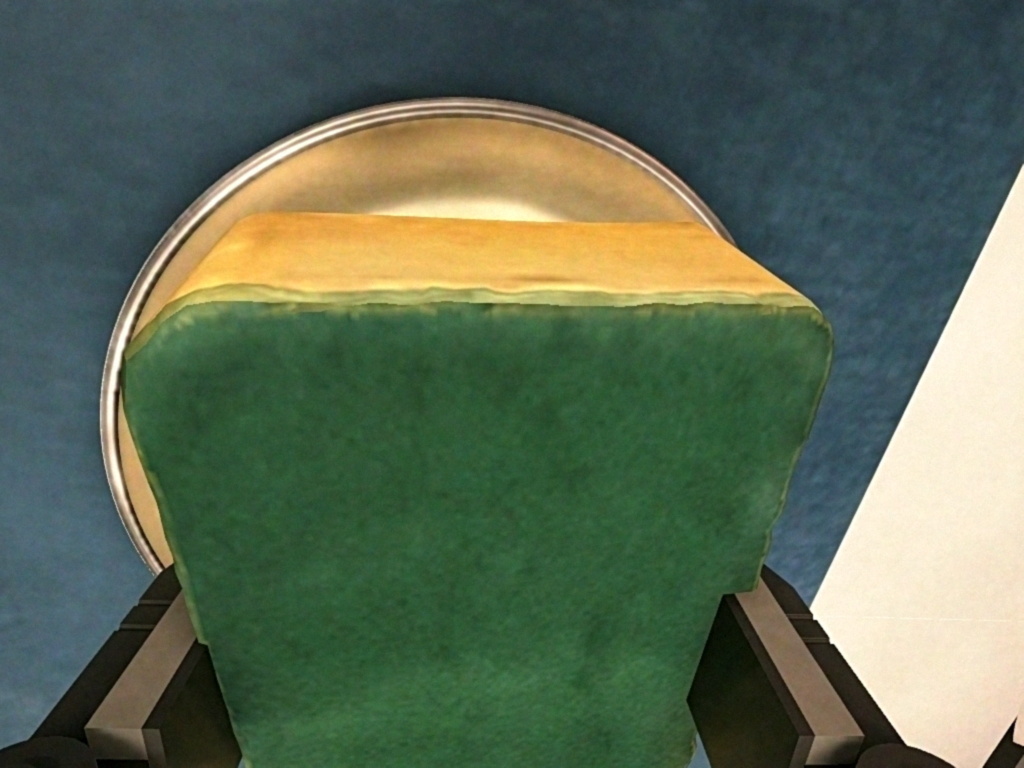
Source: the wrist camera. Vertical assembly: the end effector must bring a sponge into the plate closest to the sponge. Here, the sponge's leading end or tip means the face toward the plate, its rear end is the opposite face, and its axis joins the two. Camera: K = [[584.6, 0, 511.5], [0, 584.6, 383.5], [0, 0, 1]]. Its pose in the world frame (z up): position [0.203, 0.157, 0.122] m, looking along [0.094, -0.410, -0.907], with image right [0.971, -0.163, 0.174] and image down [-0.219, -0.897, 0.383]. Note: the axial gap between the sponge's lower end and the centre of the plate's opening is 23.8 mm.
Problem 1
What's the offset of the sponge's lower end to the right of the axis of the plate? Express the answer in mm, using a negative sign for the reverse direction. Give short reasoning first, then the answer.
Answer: Leading end at [472, 530], plate at [471, 463]
Gap along the axis ≈ 23.8 mm
Pushed straight in, it lands at [459, 461]
Its miss has a component of 10.7 px left
Scale that way ≈ 4.77 px/mm
Offset = 10.7 / 4.77 = 2.2 mm
Answer: -2.2
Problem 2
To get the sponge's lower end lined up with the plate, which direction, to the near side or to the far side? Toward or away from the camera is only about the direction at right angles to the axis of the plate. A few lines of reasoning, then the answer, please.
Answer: Leading end at [472, 530], plate at [471, 463]
Gap along the axis ≈ 23.8 mm
Pushed straight in, it lands at [459, 461]
Its miss has a component of 4.4 px to the near side
Scale that way ≈ 4.1 px/mm
Offset = 4.4 / 4.1 = 1.1 mm
Answer: far side
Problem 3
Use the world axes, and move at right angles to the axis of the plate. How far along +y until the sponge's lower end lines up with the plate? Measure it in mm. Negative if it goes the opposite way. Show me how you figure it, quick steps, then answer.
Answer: Move right ≈ 2.2 mm, along [1.00, -0.03, 0.00]
Move to the far side ≈ 1.1 mm, along [-0.03, -1.00, 0.00]
y: 2.2 × -0.03 + 1.1 × -1.0 = -1.2 mm
Answer: -1.2
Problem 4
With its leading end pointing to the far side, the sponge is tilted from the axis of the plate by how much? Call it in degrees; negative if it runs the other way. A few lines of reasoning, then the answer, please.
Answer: If it were straight, the sponge would be seen about 37° from end-on
It's seen about 44° from end-on
Its rear end leans 44 - 37 = 7° to the far side, so its leading end points to the near side
Answer: -7
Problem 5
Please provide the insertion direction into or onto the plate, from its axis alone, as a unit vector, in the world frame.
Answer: [0.00, 0.00, -1.00]
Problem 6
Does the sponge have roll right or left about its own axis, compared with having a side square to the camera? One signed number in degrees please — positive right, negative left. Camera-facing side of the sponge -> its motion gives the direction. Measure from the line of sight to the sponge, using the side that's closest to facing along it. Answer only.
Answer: 10
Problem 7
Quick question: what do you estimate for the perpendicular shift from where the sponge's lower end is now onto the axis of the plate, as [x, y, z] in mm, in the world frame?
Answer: [2.2, -1.1, 0.0]
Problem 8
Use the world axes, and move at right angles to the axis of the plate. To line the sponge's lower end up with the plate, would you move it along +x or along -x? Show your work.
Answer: Move right ≈ 2.2 mm, along [1.00, -0.03, 0.00]
Move to the far side ≈ 1.1 mm, along [-0.03, -1.00, 0.00]
x: 2.2 × 1.0 + 1.1 × -0.03 = 2.2 mm
Answer: +x
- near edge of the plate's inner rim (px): [403, 120]
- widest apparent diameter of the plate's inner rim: 651 px
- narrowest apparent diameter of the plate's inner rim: 569 px
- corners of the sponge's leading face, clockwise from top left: [200, 201], [735, 221], [610, 697], [294, 740]
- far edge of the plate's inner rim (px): [514, 683]
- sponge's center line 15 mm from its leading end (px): [485, 600]
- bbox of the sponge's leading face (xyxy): [200, 201, 735, 740]
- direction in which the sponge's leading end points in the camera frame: [-0.18, -0.49, 0.85]
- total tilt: 7°
